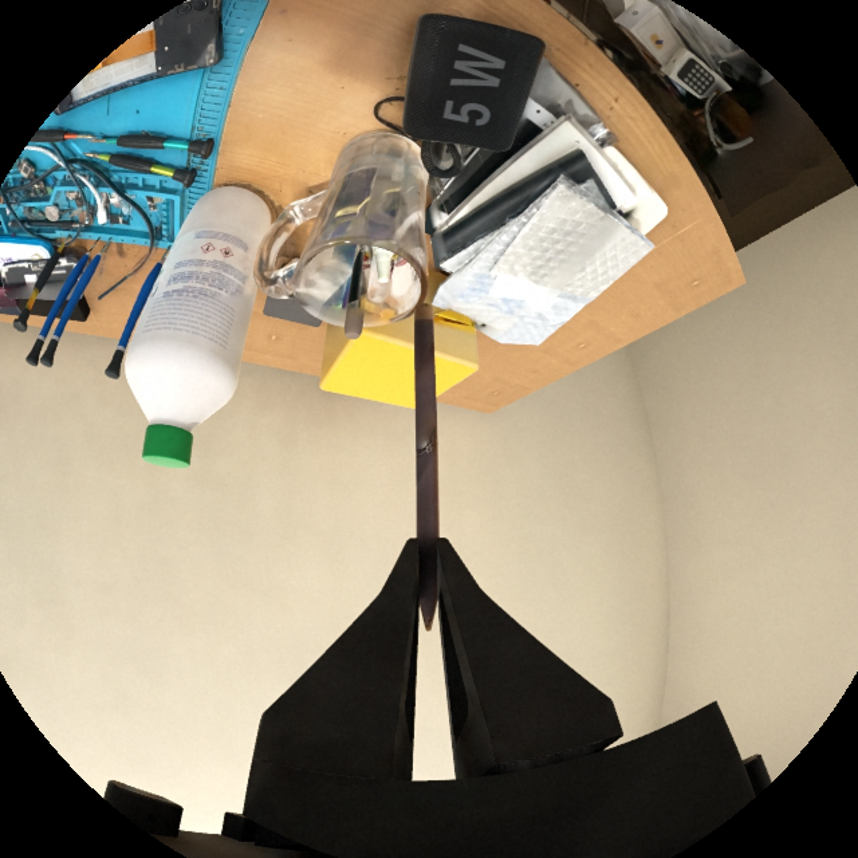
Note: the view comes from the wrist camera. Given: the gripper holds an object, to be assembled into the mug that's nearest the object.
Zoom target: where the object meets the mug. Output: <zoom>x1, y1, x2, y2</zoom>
<zoom>240, 110, 640, 510</zoom>
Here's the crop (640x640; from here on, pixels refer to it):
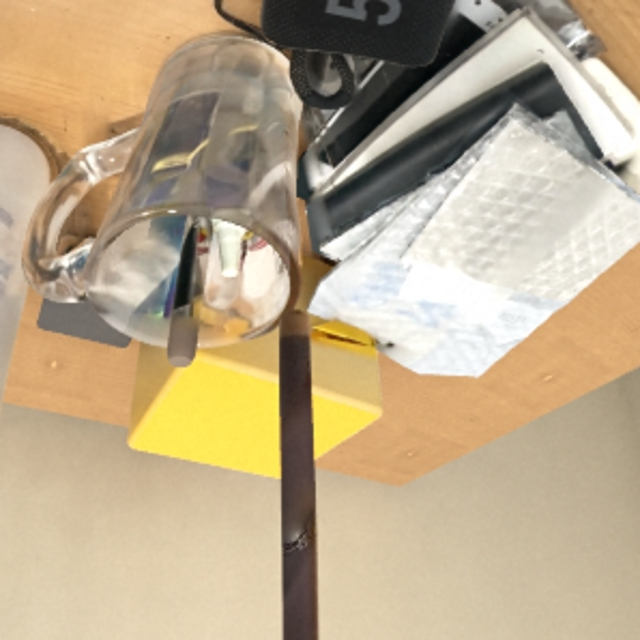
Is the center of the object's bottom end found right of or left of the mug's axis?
right
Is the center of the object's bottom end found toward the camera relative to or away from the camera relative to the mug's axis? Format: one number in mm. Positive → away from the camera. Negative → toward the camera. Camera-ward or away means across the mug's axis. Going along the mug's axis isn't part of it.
-23.5
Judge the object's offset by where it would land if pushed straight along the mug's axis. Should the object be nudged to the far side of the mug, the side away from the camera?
Yes
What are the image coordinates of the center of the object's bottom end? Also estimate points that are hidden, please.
(294, 315)
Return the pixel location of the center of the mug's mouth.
(191, 289)
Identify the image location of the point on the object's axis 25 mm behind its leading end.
(295, 395)
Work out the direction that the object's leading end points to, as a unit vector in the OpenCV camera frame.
[-0.02, -0.95, 0.31]
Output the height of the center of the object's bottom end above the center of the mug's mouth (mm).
29.3 mm
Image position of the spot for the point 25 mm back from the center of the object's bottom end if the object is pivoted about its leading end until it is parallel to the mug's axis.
(296, 395)
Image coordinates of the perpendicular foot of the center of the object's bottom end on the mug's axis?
(183, 361)
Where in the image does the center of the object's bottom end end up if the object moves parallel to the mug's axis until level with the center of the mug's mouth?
(292, 241)
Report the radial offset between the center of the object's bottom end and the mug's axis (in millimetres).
38.6 mm
